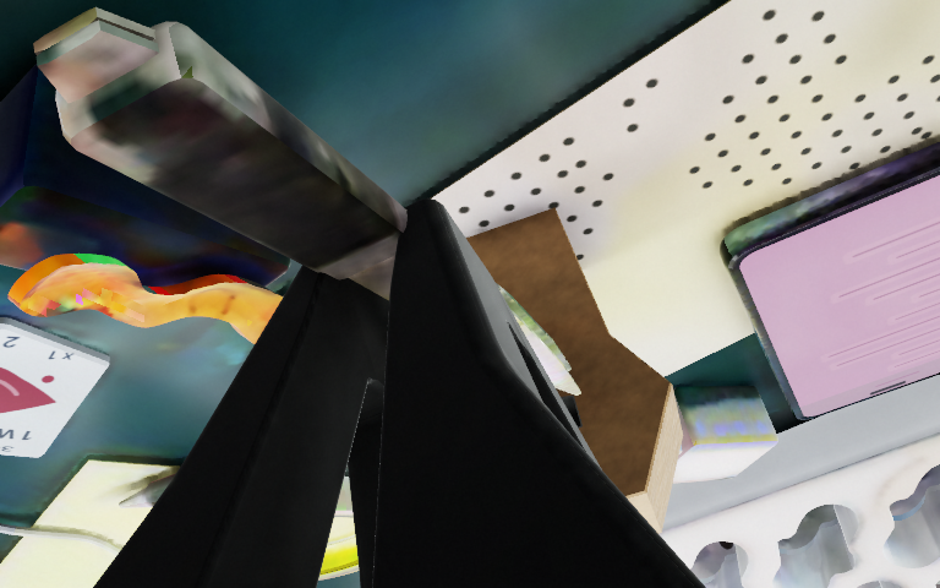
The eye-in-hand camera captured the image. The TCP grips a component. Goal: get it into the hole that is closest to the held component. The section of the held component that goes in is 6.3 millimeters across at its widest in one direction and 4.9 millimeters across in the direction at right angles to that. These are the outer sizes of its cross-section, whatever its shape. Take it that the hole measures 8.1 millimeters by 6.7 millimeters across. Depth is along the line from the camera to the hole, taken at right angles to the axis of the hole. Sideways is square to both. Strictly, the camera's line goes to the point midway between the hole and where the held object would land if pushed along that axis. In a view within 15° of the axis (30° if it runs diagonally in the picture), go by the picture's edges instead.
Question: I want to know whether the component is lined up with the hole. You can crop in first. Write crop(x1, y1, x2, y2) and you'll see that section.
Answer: crop(480, 250, 680, 450)
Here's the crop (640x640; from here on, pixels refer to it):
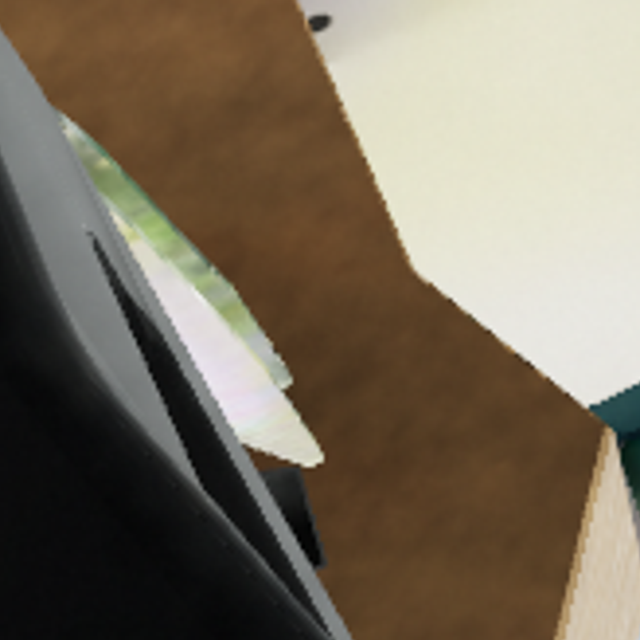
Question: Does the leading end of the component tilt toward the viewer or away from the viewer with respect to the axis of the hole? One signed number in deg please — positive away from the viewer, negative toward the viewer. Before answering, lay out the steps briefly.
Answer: Leading end at (298, 419)
20 mm back along its center line: (233, 375)
If it were straight, that would be at (236, 284)
The difference has a component of 73.8 px toward the viewer
At about 15.06 px/mm, that's 73.8 / 15.06 = 4.9 mm
Its tail end leans asin(4.9 / 20) = 14° that way, so its leading end points away from the viewer
Final answer: 14
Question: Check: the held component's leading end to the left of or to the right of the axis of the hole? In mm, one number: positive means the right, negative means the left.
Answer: 5.5
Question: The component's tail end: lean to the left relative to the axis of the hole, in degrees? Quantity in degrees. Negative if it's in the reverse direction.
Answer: 7
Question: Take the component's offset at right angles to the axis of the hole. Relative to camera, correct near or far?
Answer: Near
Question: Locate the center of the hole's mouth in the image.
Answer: (262, 531)
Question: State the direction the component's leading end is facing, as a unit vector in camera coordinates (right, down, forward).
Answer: [0.30, 0.23, 0.93]
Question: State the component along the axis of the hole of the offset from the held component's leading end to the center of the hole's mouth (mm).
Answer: 9.1 mm
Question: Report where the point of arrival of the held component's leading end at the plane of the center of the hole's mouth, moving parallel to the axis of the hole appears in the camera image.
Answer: (322, 473)
